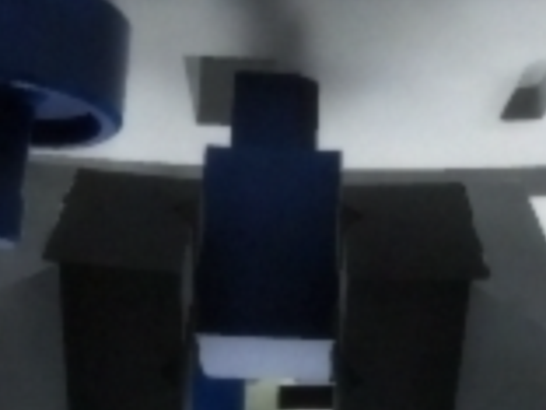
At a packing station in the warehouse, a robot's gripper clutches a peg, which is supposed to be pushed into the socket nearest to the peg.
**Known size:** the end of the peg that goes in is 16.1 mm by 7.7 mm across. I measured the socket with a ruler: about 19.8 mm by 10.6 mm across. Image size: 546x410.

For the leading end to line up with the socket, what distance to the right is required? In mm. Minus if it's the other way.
-3.2
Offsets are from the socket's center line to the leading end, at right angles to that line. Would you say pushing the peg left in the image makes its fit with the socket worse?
No
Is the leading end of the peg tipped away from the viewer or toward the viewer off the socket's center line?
away
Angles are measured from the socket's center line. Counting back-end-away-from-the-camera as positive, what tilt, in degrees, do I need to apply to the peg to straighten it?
4 degrees
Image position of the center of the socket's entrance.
(244, 96)
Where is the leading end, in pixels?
(277, 107)
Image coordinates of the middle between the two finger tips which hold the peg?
(269, 244)
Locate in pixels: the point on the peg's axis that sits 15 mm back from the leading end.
(270, 253)
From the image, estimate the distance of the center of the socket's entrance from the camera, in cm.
10.9 cm
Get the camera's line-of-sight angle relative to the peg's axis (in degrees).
66°
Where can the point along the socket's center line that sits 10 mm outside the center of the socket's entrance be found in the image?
(240, 193)
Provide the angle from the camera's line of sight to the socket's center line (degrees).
70°
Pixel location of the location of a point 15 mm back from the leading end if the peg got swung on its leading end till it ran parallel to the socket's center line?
(273, 256)
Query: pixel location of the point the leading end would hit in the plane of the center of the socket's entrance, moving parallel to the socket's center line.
(277, 97)
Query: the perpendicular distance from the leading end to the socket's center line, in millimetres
3.2 mm
